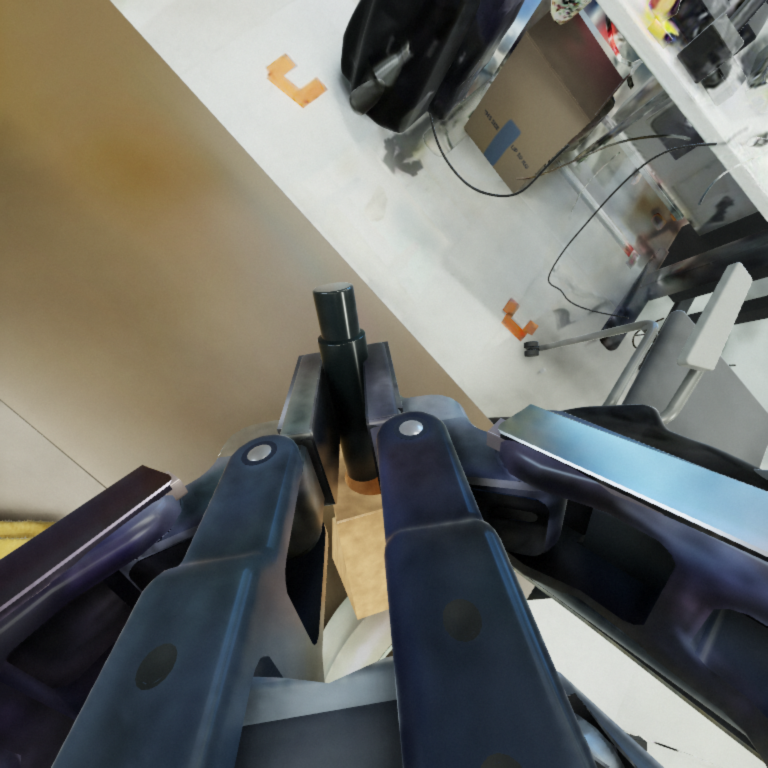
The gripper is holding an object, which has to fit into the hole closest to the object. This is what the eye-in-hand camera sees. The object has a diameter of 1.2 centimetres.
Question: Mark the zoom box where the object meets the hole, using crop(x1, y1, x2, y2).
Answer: crop(260, 300, 490, 530)
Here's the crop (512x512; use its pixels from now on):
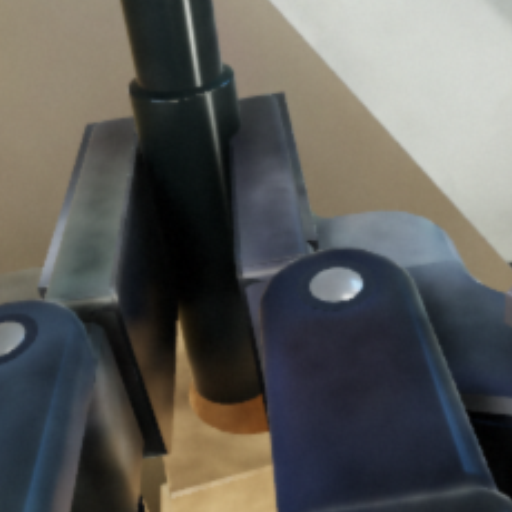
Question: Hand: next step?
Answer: Move the object 2 mm right. Then slide it straight in.
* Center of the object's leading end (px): [234, 374]
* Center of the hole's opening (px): [252, 384]
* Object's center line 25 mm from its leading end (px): [207, 224]
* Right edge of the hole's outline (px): [316, 375]
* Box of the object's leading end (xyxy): [192, 345, 276, 406]
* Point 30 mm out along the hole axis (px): [228, 198]
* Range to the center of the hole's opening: 10.8 cm
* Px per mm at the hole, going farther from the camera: 5.1
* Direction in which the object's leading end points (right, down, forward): [0.11, 0.86, 0.49]
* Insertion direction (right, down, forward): [0.08, 0.87, 0.48]
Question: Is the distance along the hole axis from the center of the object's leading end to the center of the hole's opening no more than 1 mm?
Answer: Yes
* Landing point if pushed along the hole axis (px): [235, 378]
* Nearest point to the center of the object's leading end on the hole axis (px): [252, 380]
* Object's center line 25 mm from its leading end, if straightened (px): [213, 222]
